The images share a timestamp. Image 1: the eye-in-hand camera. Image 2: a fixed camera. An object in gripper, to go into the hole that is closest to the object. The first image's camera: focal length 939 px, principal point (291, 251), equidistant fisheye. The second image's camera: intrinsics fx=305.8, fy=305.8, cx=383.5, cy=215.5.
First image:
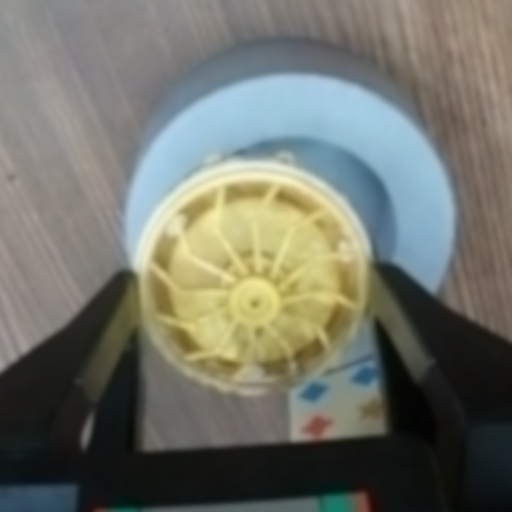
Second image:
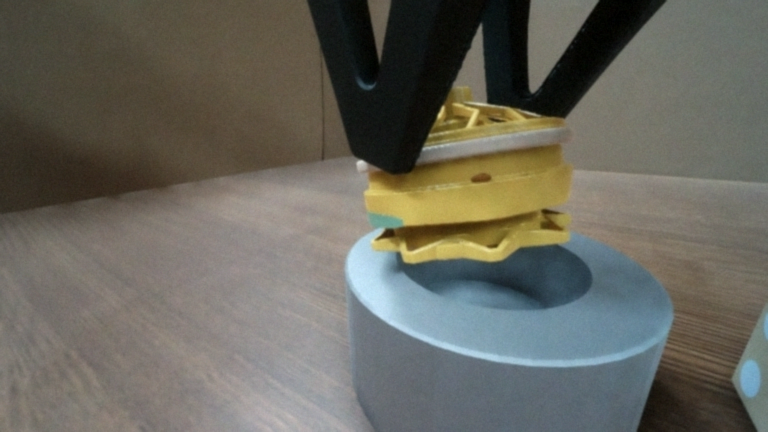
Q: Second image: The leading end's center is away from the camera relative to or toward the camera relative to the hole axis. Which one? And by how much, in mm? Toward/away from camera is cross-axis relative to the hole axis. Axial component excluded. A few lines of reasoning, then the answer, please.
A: The second image: leading end at (465, 233), hole at (485, 255)
The first image: leading end at (253, 253), hole at (291, 237)
Let g be the gap along the axis, d the offset away from the second image's camera, and s the offset to the right in the second image
s ≈ -5.8 mm
In the second image it looks 5.1 mm out along the axis: 0.91 g + 0.42 d + 0.01 s = 5.1
In the first image it looks -9.1 mm across the axis (right is positive): 0.88 d + 0.48 s = -9.1
Solving: g = 9.0 mm, d = -7.2 mm
So: toward, 7.2 mm
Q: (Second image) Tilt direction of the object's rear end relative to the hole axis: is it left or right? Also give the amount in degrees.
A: left, 10°
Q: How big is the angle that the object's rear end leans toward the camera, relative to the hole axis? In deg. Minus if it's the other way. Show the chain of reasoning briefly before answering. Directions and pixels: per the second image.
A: If it were straight, the object would be seen about 69° from end-on
It's seen about 76° from end-on
Its rear end leans 76 - 69 = 7° away from the camera, so its leading end points toward the camera
So: -7
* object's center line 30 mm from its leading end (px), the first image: (254, 292)
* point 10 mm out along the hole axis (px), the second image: (488, 223)
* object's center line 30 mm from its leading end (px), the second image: (452, 118)
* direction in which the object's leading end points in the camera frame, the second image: [0.15, 0.98, 0.15]
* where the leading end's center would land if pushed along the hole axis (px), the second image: (463, 264)
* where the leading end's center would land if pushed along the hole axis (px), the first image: (253, 236)
